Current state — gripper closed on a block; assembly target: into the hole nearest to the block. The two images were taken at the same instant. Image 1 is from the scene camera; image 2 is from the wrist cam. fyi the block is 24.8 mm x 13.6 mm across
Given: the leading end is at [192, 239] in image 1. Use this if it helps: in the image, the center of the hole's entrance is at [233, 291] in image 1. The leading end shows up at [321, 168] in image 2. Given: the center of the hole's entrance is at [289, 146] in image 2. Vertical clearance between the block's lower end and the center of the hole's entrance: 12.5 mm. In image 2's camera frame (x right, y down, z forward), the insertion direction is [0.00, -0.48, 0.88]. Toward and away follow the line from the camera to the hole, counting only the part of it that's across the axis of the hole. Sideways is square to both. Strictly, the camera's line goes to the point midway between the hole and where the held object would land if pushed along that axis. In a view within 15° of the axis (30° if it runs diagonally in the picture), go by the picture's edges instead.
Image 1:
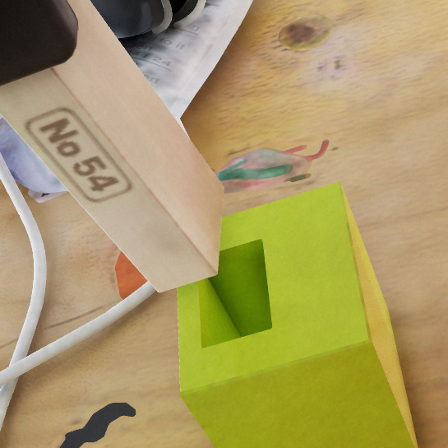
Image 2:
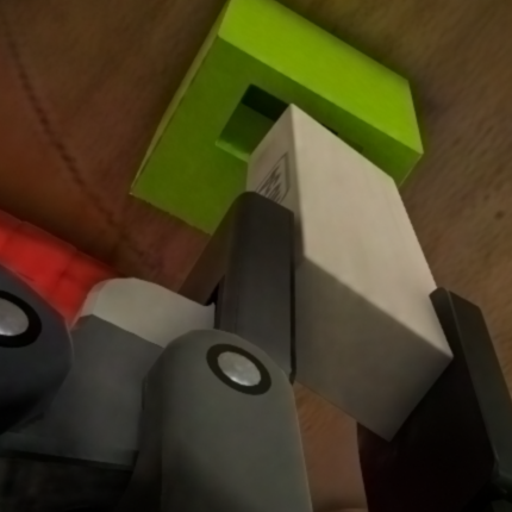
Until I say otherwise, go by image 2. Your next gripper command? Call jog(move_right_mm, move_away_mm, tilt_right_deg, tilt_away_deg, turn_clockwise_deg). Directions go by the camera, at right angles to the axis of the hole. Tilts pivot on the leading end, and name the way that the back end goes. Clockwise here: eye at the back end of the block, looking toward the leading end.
jog(-6.6, 1.1, -3, 7, -7)

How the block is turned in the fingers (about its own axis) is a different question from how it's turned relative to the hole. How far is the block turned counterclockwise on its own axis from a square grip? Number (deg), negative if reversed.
-7.1
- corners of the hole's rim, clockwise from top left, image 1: [197, 257], [262, 238], [272, 328], [201, 348]
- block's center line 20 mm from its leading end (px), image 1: [140, 174]
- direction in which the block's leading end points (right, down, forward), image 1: [0.42, 0.57, 0.70]
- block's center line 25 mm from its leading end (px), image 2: [329, 213]
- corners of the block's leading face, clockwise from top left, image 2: [291, 101], [394, 179], [350, 232], [247, 158]
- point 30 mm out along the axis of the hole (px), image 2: [282, 213]
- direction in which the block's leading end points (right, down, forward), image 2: [-0.07, -0.37, 0.93]
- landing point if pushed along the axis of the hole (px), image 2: [322, 143]
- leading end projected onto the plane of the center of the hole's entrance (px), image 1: [214, 278]

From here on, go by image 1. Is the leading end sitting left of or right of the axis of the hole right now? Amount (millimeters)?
2 mm left

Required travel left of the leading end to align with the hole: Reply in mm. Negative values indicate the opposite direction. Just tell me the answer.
-2
